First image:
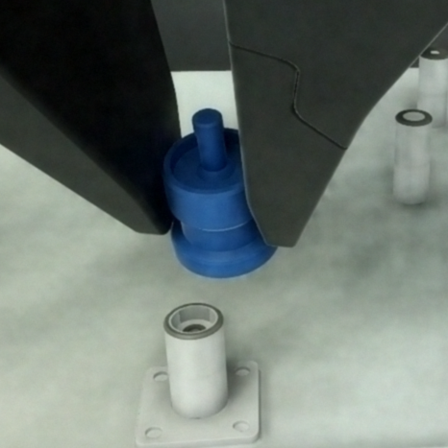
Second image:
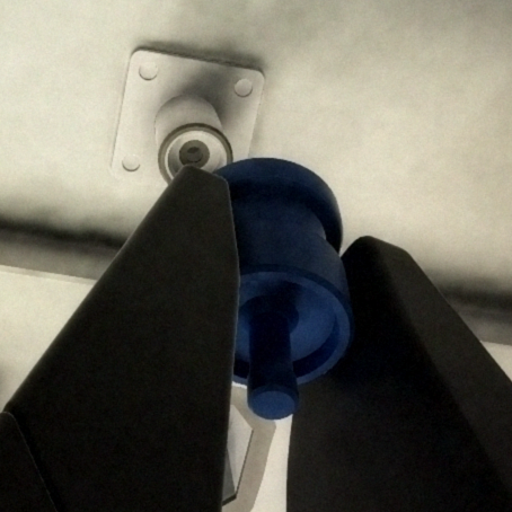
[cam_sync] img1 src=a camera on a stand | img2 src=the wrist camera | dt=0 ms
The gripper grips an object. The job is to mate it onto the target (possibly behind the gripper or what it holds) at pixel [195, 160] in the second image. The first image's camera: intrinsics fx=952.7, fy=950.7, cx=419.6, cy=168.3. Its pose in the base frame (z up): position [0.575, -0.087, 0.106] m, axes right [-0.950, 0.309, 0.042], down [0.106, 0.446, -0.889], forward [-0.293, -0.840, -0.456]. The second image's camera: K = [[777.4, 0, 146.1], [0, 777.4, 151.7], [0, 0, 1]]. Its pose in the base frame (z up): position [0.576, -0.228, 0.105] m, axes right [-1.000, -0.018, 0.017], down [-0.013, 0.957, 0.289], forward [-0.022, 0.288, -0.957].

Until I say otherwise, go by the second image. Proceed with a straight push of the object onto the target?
No. Swing the object's rear end 11° to the right and 12° nearer to the camera, pivoting on its leading end. Move the object 4.4 mm to the left and 3.4 mm nearer to the camera. Then slide it straight on.
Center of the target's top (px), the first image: [193, 318]
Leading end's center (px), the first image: [227, 240]
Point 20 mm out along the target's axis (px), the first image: [183, 196]
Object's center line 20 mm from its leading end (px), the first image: [209, 130]
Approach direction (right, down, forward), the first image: [-0.04, 0.89, 0.46]
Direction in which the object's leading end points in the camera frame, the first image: [-0.02, 0.73, 0.68]
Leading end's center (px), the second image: [261, 219]
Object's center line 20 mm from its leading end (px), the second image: [271, 381]
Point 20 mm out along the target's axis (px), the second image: [213, 229]
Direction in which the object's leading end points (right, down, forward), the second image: [0.09, -0.52, 0.85]
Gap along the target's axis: 13.3 mm
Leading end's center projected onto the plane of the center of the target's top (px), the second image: [242, 174]
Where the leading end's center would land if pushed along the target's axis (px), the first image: [232, 319]
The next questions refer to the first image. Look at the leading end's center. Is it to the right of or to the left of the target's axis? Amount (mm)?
Right, 5.4 mm
